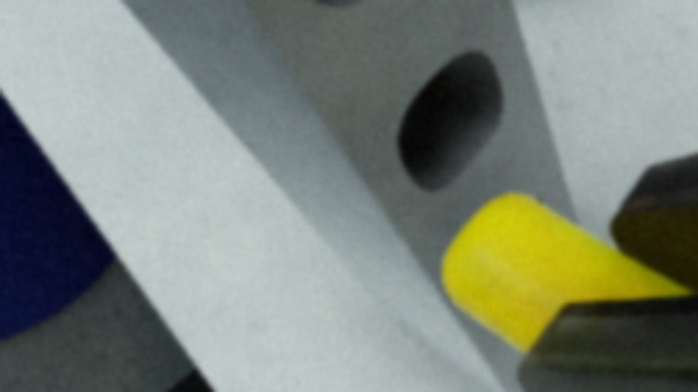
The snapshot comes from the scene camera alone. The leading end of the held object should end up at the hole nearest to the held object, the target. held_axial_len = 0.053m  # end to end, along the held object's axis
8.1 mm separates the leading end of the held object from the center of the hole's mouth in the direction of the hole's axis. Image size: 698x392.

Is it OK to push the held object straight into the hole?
No. Tilt the held object's back end 2° up in the image and 10° toward the camera, pivoting on its leading end. Shift the held object 9 mm up in the image. Then guide it straight in.
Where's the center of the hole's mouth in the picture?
[453, 124]
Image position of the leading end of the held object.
[471, 237]
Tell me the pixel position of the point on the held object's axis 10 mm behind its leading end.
[556, 292]
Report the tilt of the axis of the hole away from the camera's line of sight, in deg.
56°
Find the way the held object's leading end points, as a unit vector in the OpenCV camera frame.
[-0.79, -0.49, 0.36]
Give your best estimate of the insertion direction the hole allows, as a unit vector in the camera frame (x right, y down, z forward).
[-0.75, -0.42, 0.51]
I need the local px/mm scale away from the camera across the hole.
5.5
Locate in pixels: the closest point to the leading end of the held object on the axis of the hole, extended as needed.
[515, 155]
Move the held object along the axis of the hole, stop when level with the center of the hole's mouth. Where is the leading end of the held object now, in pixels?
[412, 202]
